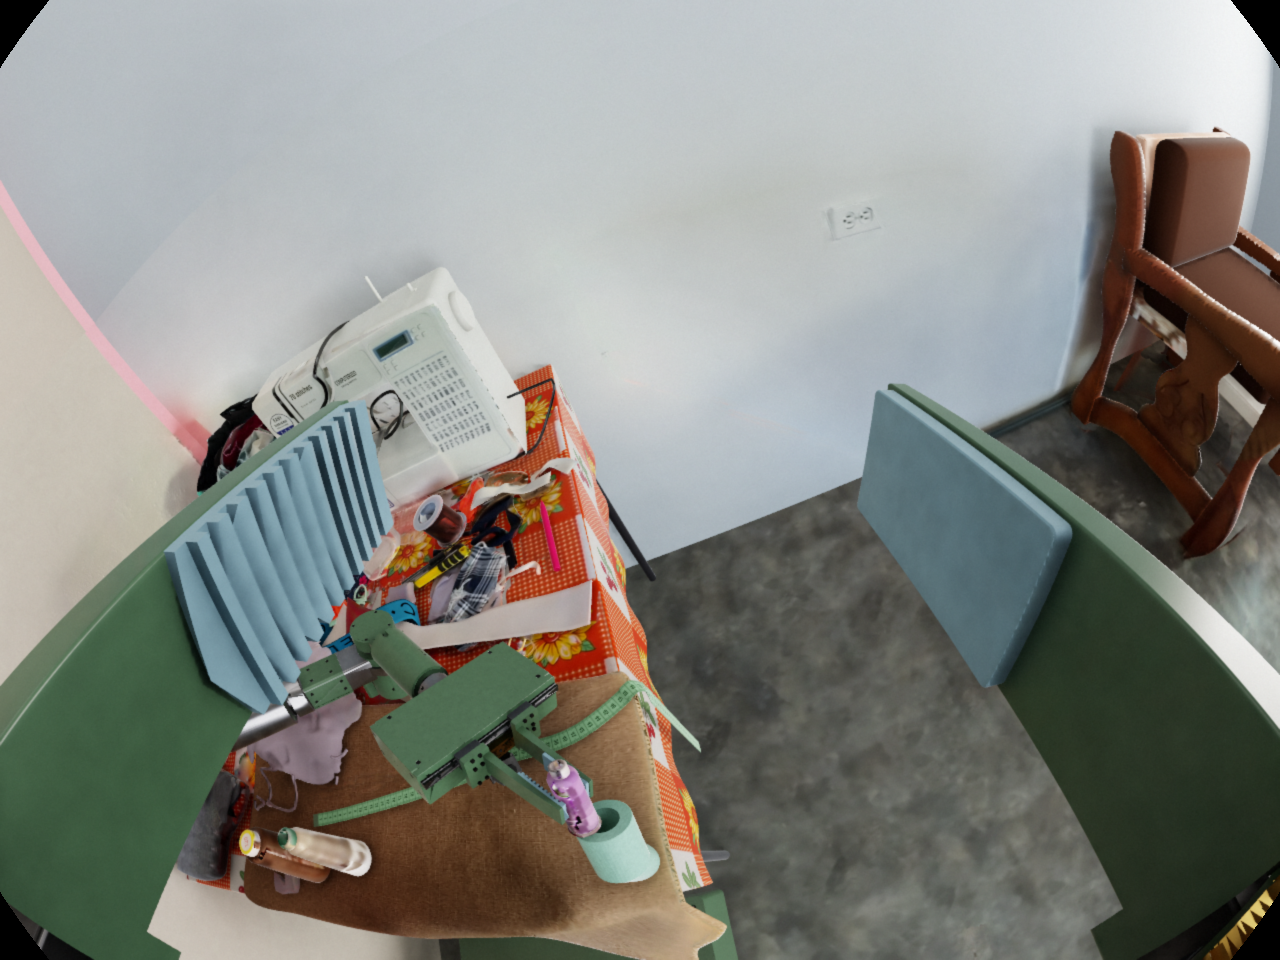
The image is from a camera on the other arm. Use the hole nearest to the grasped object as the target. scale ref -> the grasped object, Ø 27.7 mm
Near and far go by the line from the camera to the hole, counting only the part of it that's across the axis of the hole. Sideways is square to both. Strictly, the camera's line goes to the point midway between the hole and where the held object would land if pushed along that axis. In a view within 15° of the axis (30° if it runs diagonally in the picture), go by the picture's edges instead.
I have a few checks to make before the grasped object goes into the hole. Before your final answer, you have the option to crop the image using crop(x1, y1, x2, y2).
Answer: crop(500, 730, 650, 880)
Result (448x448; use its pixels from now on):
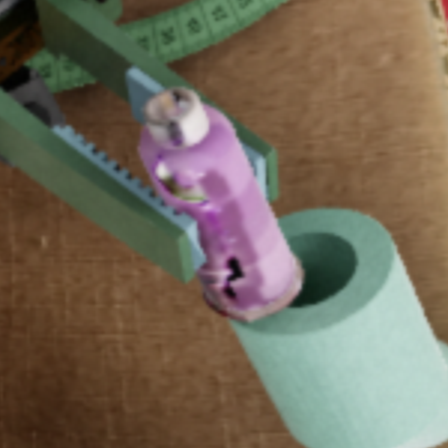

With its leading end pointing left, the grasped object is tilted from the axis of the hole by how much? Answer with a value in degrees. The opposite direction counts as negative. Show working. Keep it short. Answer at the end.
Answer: Leading end at (253, 284)
50 mm back along its center line: (198, 158)
If it were straight, that would be at (191, 156)
The difference has a component of 6.0 px right
At about 3.98 px/mm, that's 6.0 / 3.98 = 1.5 mm
Its rear end leans asin(1.5 / 50) = 2° that way, so its leading end points left
Final answer: 2

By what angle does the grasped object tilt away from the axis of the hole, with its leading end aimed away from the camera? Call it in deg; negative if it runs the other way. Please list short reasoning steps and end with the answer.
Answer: Leading end at (253, 284)
50 mm back along its center line: (198, 158)
If it were straight, that would be at (191, 156)
The difference has a component of 4.9 px toward the camera
At about 2.42 px/mm, that's 4.9 / 2.42 = 2.0 mm
Its rear end leans asin(2.0 / 50) = 2° that way, so its leading end points away from the camera
Final answer: 2

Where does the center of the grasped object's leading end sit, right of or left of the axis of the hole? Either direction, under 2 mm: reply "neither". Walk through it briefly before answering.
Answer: Leading end at (253, 284), hole at (305, 269)
Gap along the axis ≈ 1.4 mm
Pushed straight in, it lands at (255, 287)
Its miss has a component of 52.9 px left
Scale that way ≈ 3.73 px/mm
Offset = 52.9 / 3.73 = 14.2 mm
Final answer: Left
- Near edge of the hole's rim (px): (322, 302)
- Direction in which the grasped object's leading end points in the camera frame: [0.22, 0.96, 0.19]
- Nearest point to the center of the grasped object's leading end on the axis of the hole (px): (303, 265)
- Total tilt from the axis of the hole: 3 degrees
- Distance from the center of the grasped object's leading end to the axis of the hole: 14.2 mm
